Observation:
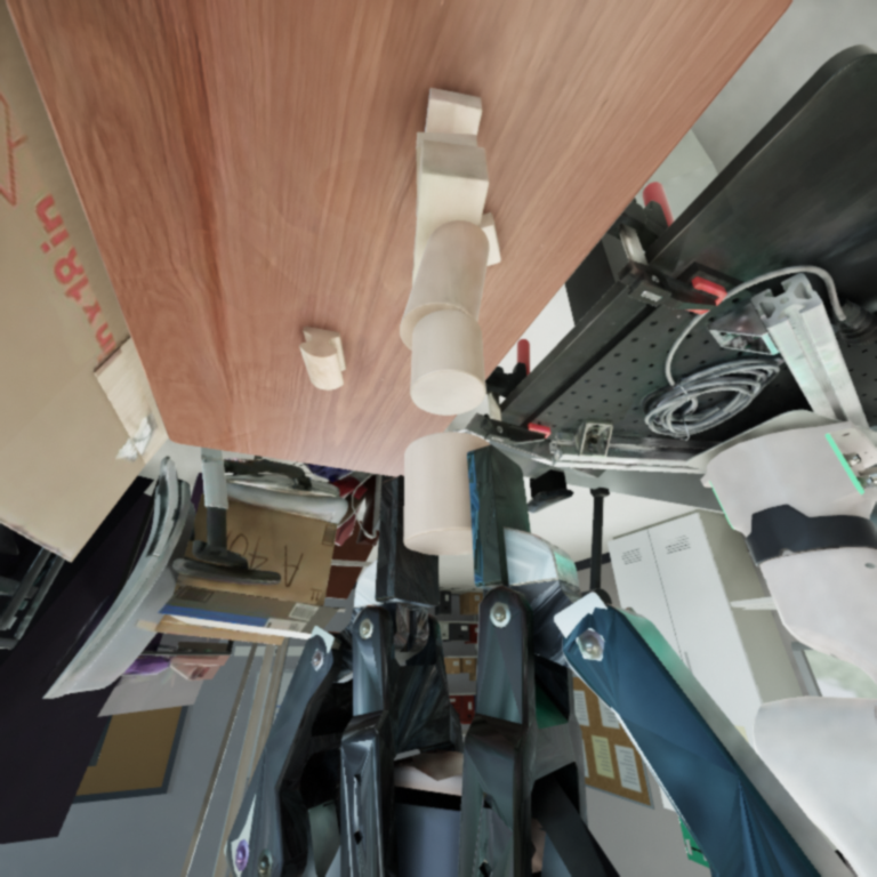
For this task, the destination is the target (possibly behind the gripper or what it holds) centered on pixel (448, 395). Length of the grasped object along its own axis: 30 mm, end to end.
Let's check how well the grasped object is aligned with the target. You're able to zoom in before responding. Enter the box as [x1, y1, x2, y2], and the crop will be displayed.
[260, 250, 540, 530]
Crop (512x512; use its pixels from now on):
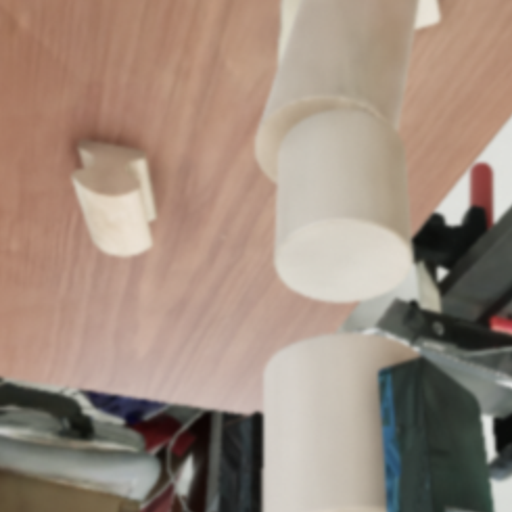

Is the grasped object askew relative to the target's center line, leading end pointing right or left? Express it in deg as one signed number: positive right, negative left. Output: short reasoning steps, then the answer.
Leading end at (344, 371)
20 mm back along its center line: (349, 479)
If it were straight, that would be at (347, 480)
The difference has a component of 2.8 px right
At about 6.08 px/mm, that's 2.8 / 6.08 = 0.5 mm
Its rear end leans asin(0.5 / 20) = 1° that way, so its leading end points left
Answer: -1

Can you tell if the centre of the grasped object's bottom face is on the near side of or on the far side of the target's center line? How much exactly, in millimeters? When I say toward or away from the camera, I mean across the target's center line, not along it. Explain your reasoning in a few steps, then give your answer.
Leading end at (344, 371), target at (344, 266)
Gap along the axis ≈ 28.0 mm
Pushed straight on, it lands at (342, 245)
Its miss has a component of 20.8 px to the near side
Scale that way ≈ 2.97 px/mm
Offset = 20.8 / 2.97 = 7.0 mm
Answer: 7.0 mm to the near side
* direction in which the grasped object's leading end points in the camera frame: [-0.03, -0.87, 0.49]
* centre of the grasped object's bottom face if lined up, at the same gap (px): (347, 389)
